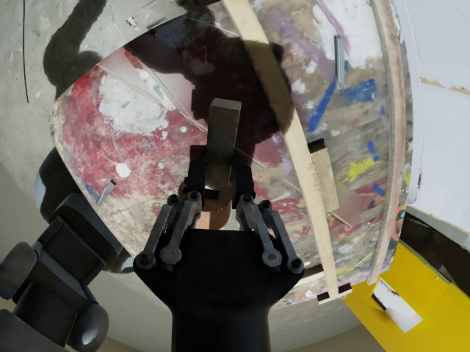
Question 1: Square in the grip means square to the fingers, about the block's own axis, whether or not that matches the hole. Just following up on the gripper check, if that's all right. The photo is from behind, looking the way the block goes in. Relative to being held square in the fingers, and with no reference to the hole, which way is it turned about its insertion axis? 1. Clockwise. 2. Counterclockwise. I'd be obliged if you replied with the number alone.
1
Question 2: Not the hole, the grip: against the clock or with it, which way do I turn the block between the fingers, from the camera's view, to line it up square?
against
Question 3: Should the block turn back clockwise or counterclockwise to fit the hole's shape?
counterclockwise
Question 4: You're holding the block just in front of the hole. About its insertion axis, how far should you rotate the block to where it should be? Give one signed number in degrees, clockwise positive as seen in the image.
-6°
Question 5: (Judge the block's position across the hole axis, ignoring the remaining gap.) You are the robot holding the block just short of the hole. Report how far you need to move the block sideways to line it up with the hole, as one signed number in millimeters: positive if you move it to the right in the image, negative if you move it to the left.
-11.0 mm
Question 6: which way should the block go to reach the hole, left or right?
left
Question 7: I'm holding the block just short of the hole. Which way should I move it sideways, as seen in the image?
Left.
